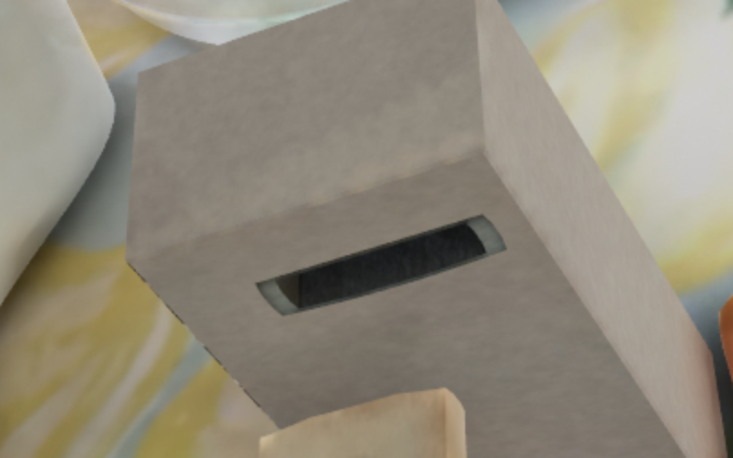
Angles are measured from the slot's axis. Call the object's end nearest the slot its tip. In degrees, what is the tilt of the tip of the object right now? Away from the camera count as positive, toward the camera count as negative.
+2°

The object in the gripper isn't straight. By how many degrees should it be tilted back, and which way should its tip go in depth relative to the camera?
2°, tip toward the camera

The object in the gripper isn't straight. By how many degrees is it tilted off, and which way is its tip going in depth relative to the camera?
2°, tip away from the camera

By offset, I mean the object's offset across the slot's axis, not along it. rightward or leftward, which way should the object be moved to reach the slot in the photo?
rightward

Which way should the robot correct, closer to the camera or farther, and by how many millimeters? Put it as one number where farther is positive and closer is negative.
-4 mm

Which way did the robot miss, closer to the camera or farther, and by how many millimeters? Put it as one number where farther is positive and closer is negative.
+4 mm

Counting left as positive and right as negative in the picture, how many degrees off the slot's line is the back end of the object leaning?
2°
